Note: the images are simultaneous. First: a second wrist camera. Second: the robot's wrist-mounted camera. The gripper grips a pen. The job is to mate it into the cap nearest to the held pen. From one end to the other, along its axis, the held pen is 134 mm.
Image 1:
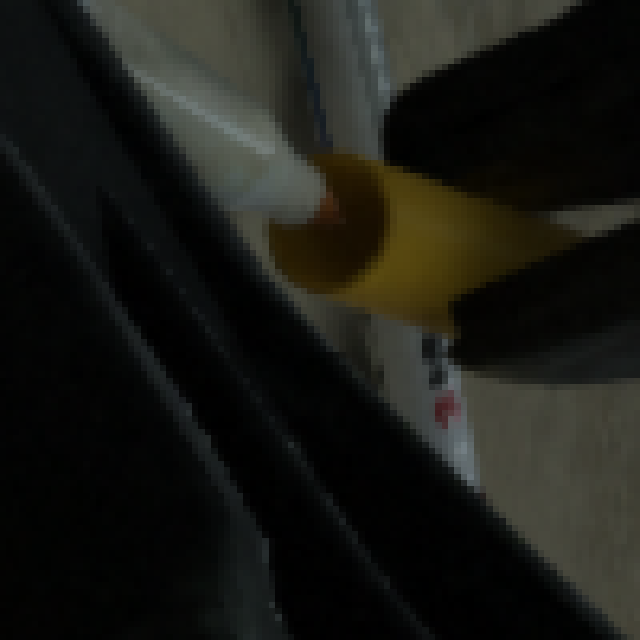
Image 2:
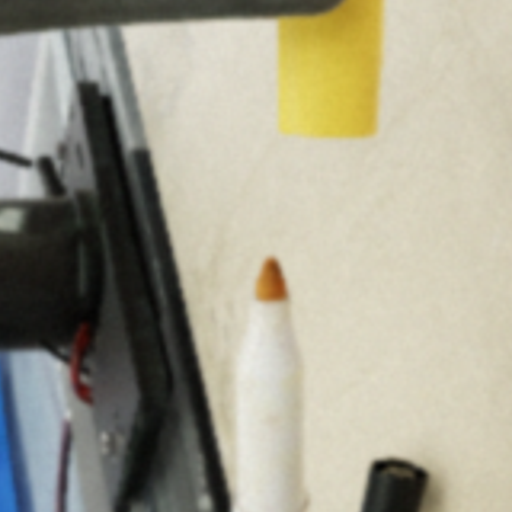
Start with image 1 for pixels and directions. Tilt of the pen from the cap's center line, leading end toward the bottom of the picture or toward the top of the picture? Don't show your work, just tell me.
Down

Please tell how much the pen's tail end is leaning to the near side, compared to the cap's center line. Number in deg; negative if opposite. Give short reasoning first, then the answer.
If it were straight, the pen would be seen about 30° from end-on
It's seen about 39° from end-on
Its tail end leans 39 - 30 = 9° to the far side, so its leading end points to the near side
=> -9

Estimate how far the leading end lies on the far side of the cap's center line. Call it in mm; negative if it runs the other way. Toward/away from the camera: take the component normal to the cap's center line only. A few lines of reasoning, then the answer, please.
Image 1: leading end at [334, 219], cap at [328, 221]
Image 2: leading end at [271, 257], cap at [328, 132]
Let g be the gap along the axis, d the offset away from image 1's camera, and s the offset downward in image 1
s ≈ -0.3 mm
In image 1 it looks -0.4 mm out along the axis: 0.51 g + 0.86 d = -0.4
In image 2 it looks 13.9 mm out along the axis: 0.99 g - 0.08 d + 0.08 s = 13.9
Solving: g = 13.4 mm, d = -8.4 mm
=> -8.4
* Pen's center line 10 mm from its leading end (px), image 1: [253, 168]
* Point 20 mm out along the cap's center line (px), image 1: [188, 175]
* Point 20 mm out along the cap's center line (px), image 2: [324, 302]
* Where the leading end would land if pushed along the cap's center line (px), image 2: [271, 137]
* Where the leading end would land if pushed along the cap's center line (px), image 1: [422, 248]

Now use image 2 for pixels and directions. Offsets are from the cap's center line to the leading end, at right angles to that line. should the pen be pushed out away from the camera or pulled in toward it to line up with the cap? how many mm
pushed out away from the camera, 5.6 mm

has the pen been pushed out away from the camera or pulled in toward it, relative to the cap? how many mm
pulled in toward the camera, 5.6 mm
